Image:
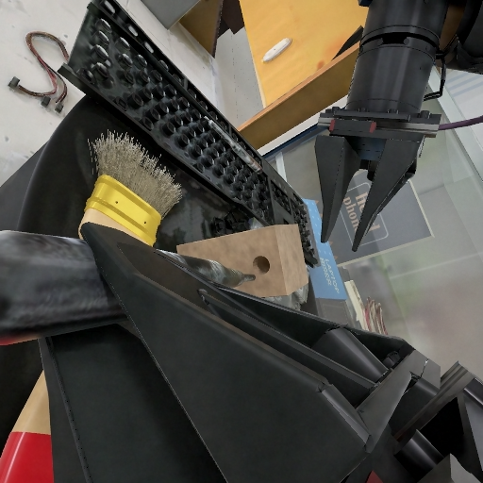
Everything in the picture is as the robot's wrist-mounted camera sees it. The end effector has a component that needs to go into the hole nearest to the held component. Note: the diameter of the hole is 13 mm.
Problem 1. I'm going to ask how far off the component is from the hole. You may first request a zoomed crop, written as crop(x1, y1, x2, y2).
crop(190, 220, 290, 320)
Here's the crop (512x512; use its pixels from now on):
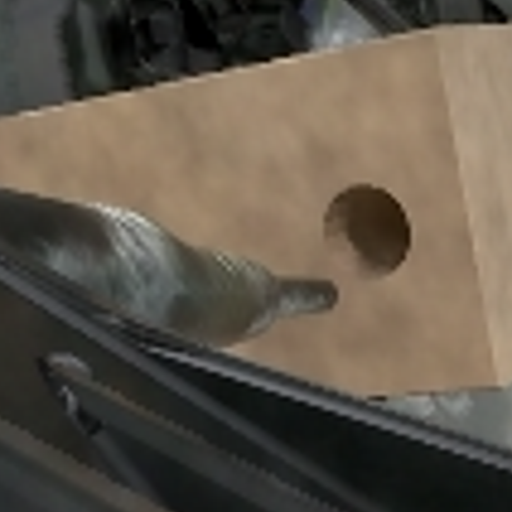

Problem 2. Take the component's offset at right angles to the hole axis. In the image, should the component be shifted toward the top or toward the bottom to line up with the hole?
Toward the top

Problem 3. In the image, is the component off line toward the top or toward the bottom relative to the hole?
Toward the bottom

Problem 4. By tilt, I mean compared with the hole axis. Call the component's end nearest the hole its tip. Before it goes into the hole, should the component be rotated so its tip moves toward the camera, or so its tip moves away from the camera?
It should be rotated so its tip moves toward the camera.

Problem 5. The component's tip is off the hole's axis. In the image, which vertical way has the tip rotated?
Down

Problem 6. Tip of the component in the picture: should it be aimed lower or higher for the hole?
higher

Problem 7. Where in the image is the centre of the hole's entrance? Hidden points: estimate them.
(366, 232)

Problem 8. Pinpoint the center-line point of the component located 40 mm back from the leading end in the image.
(172, 301)

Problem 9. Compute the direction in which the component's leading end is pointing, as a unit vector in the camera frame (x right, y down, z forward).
[0.41, 0.09, 0.91]

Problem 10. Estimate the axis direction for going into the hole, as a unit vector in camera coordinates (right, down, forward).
[0.48, -0.07, 0.87]

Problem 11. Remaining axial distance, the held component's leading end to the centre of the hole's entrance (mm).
15 mm

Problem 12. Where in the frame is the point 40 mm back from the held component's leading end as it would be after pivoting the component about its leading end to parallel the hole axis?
(145, 361)

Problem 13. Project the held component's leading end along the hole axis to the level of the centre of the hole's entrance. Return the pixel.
(371, 277)

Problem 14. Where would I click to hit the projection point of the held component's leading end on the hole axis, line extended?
(316, 248)
